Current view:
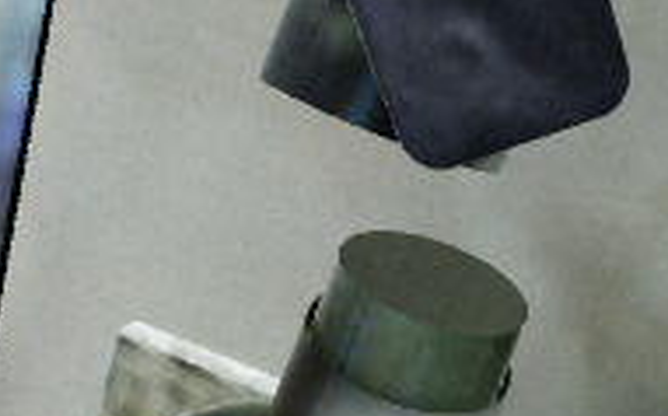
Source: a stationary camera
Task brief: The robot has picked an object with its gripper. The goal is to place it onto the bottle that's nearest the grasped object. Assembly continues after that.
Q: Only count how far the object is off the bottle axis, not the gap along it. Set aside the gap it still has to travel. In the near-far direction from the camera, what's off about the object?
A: It's too near the camera.
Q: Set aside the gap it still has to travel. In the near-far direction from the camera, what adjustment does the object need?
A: Move it farther from the camera.
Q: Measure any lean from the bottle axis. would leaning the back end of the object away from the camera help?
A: no
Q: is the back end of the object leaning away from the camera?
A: yes
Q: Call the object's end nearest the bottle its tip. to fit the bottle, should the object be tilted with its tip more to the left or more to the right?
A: right
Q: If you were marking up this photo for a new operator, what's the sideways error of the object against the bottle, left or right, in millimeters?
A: Left, 12.9 mm
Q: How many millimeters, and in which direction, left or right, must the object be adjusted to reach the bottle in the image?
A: 12.9 mm, right
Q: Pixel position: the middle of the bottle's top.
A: (436, 276)
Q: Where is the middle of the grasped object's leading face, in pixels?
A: (385, 124)
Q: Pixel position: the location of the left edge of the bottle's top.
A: (340, 244)
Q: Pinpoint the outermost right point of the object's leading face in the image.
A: (500, 172)
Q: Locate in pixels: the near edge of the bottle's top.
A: (428, 326)
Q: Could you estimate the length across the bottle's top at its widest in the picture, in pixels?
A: 200 px
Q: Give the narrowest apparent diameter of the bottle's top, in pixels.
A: 84 px
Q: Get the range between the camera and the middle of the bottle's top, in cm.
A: 8.2 cm
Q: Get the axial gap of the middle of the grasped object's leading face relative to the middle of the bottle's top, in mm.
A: 18.6 mm
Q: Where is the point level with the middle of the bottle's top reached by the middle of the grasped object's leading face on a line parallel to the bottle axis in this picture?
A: (340, 257)
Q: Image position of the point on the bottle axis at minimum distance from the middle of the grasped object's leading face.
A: (483, 153)
